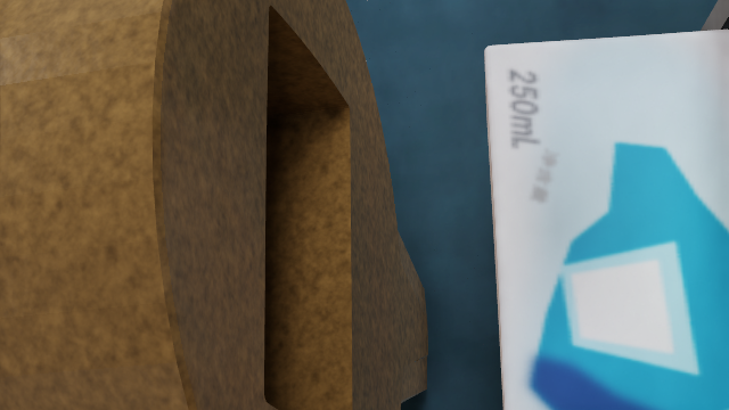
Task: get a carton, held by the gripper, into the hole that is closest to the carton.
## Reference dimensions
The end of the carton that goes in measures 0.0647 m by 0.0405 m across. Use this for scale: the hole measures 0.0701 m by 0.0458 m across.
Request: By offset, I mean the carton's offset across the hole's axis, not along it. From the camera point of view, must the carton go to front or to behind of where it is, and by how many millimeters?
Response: To front, 3.2 mm

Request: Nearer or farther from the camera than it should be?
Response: farther

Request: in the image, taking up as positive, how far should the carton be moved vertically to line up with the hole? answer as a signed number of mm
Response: +7.6 mm

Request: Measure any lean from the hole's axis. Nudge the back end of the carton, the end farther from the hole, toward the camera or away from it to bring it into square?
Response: Toward the camera

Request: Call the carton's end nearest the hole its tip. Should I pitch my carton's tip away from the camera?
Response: Yes.

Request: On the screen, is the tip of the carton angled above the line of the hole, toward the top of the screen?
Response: Yes
